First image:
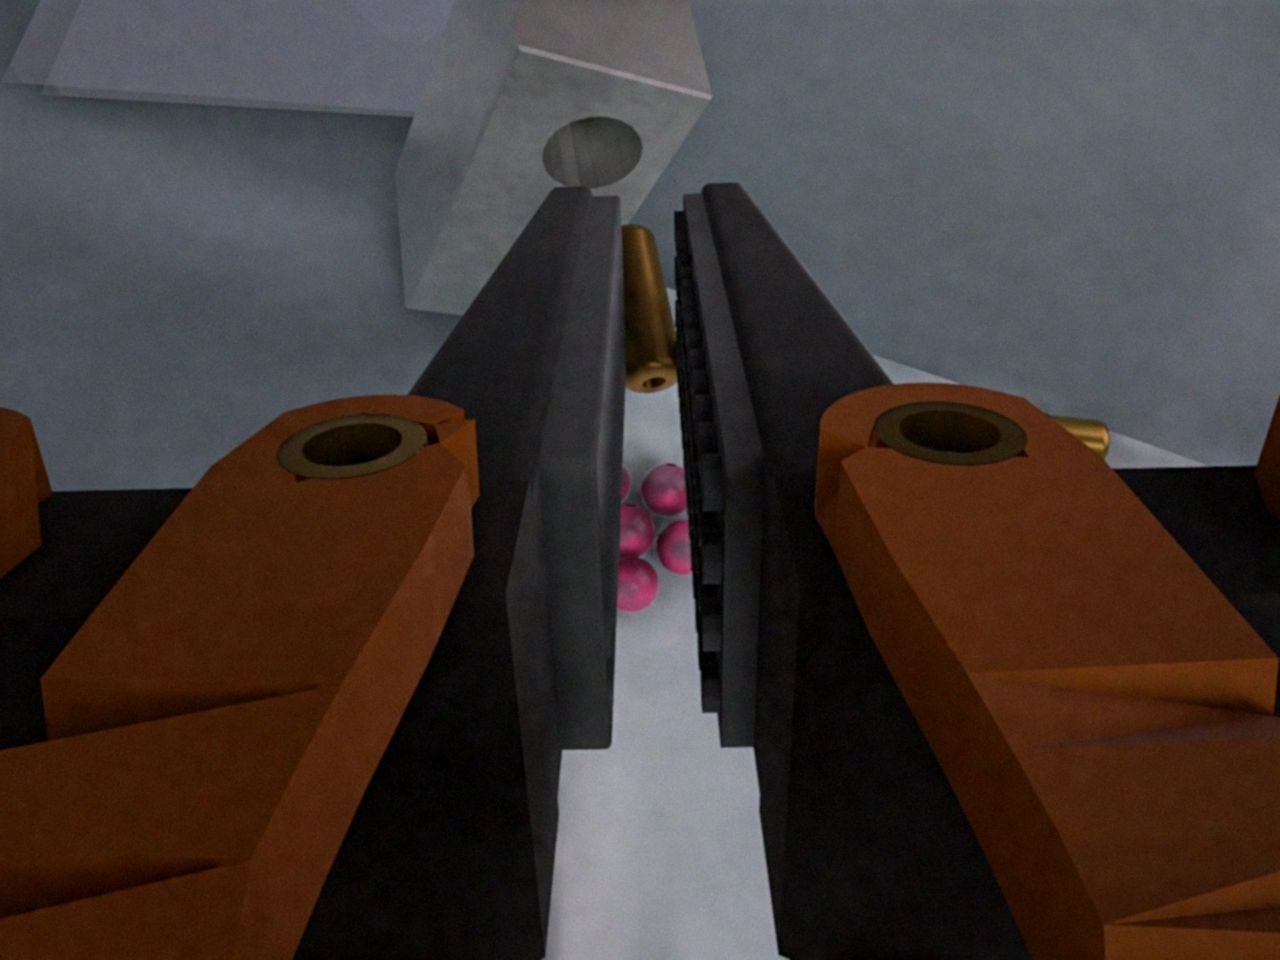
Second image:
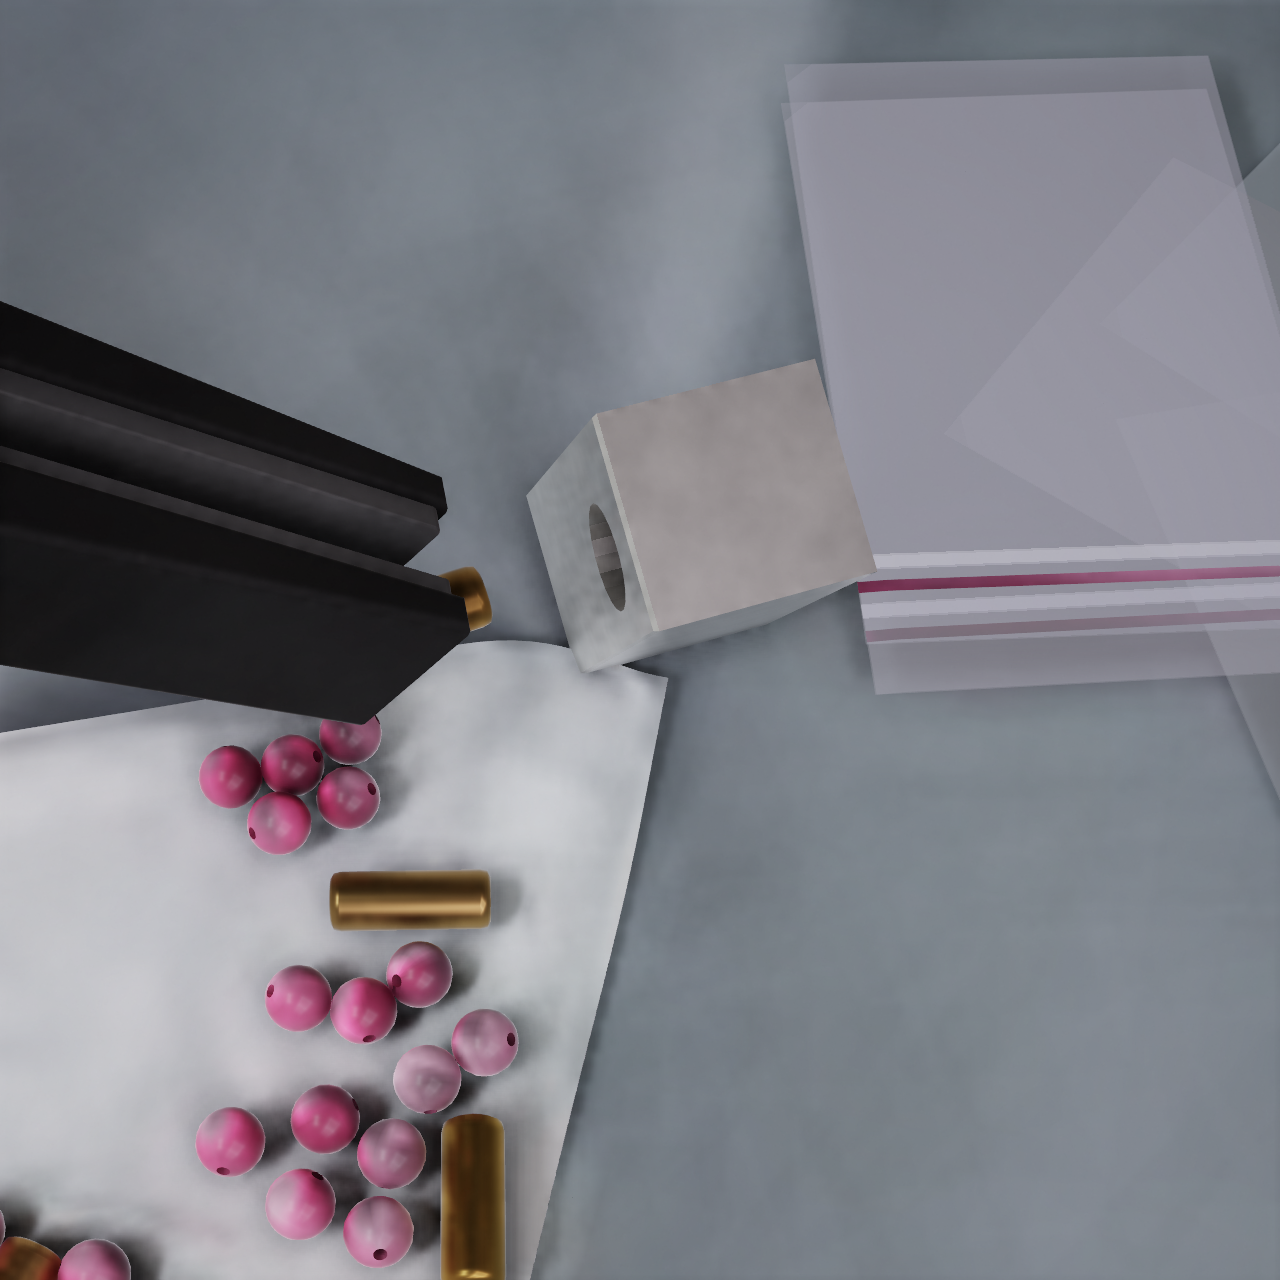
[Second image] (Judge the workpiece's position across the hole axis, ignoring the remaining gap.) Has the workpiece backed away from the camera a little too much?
No
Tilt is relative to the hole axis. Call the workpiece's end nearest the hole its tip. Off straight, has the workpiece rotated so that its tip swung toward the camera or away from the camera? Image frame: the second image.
Toward the camera
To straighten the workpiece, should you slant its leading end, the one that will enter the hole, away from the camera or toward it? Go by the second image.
away
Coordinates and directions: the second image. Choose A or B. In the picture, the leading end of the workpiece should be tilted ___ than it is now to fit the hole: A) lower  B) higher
A
